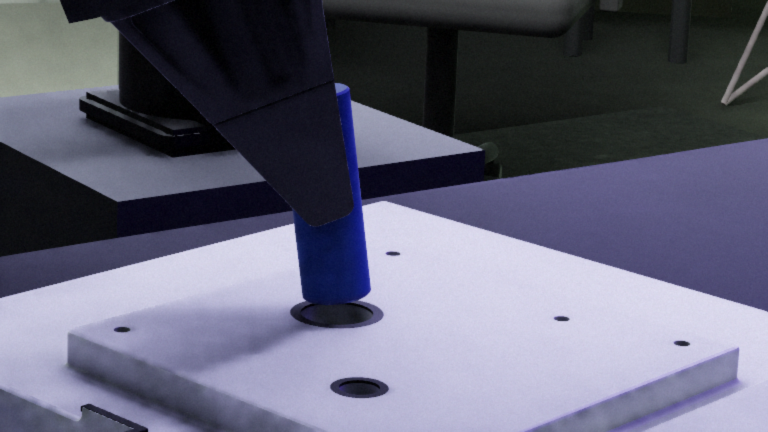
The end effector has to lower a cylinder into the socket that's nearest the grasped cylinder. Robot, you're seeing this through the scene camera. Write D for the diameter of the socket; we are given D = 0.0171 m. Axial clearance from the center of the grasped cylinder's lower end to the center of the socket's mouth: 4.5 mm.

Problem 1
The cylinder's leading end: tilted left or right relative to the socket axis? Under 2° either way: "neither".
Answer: right
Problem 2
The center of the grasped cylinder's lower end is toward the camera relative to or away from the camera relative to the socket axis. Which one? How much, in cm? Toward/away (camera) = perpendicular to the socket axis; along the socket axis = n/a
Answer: 0.0 cm
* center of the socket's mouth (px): [336, 312]
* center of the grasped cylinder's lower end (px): [337, 294]
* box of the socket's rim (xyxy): [300, 301, 373, 324]
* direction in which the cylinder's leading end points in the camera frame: [0.10, 0.96, 0.27]
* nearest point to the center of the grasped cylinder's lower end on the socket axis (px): [337, 294]
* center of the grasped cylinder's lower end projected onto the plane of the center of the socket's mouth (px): [336, 312]
